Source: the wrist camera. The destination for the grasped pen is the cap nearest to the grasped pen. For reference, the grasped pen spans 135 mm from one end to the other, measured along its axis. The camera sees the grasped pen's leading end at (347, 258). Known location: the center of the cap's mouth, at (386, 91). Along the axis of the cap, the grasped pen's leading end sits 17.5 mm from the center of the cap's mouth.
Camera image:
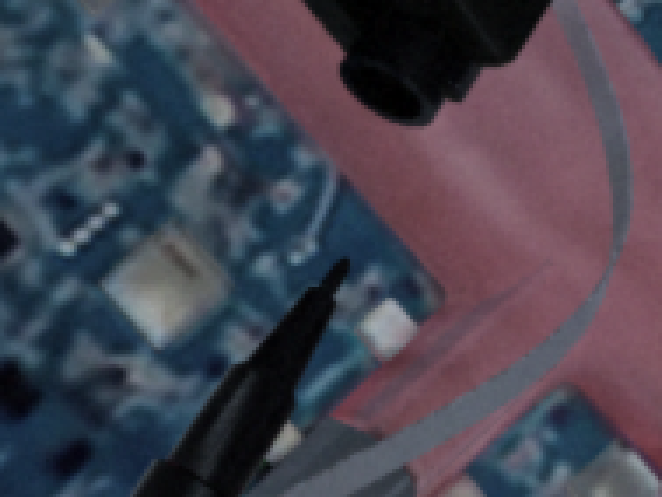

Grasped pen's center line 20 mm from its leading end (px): (235, 429)
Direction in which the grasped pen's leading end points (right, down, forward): [0.55, -0.82, 0.14]
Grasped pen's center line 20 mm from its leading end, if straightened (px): (237, 430)
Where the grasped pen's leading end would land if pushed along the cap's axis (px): (439, 115)
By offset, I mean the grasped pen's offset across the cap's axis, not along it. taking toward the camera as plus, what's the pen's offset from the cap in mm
+2 mm
